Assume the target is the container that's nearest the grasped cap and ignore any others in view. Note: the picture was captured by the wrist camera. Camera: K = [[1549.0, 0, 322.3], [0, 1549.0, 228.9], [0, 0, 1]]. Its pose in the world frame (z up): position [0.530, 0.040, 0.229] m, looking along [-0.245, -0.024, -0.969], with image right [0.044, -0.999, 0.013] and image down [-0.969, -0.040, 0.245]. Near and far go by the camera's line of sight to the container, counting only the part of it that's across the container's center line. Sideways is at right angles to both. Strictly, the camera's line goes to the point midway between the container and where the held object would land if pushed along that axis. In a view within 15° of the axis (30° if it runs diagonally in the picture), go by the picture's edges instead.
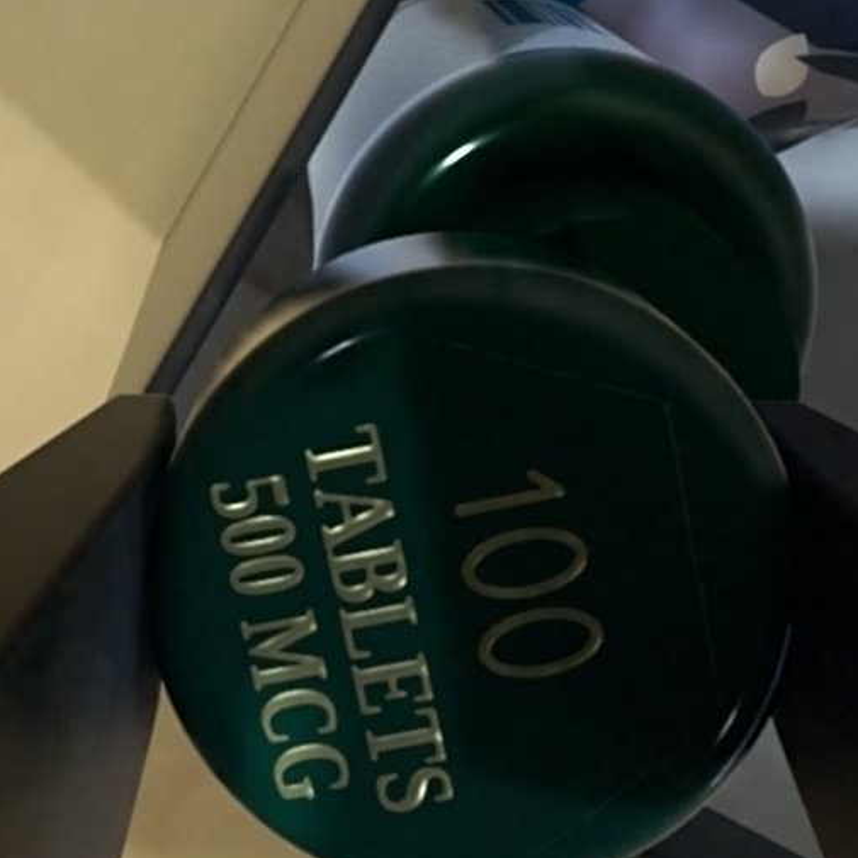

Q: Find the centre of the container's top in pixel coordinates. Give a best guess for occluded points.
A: (616, 396)
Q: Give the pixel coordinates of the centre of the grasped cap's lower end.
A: (454, 505)
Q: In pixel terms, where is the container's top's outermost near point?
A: (552, 229)
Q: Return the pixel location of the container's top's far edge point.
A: (675, 554)
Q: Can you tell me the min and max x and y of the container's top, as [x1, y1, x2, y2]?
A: [432, 218, 800, 564]
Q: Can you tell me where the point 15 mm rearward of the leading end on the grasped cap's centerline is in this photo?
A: (472, 583)
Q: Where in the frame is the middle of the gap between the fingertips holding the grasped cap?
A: (436, 468)
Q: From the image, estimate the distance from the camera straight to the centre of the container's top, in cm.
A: 13.3 cm
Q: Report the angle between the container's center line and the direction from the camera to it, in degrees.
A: 23°
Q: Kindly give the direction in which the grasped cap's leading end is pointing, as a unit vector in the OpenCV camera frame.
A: [0.01, -0.14, 0.99]
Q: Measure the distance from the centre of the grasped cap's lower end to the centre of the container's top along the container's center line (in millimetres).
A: 21 mm
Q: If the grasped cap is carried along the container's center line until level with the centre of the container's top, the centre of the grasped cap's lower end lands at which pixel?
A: (430, 400)
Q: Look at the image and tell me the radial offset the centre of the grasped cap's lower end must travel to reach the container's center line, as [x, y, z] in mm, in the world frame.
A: [1.0, -15.6, 0.0]
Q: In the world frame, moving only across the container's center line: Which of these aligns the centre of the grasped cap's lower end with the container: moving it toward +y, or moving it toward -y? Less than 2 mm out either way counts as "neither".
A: -y
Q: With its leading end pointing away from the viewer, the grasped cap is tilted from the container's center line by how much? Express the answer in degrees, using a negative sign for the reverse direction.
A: 6
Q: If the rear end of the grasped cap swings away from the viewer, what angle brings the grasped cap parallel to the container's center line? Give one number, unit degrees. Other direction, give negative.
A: 6
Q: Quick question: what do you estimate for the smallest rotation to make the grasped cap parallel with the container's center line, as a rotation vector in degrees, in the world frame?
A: [2, -6, 0]
